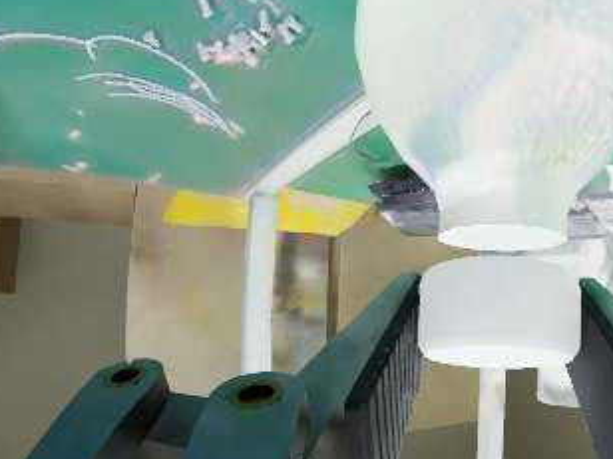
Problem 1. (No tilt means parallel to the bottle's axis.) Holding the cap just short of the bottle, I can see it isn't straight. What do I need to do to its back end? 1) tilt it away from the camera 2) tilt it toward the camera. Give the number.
1
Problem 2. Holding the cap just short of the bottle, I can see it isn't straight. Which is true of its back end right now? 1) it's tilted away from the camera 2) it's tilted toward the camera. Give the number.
2
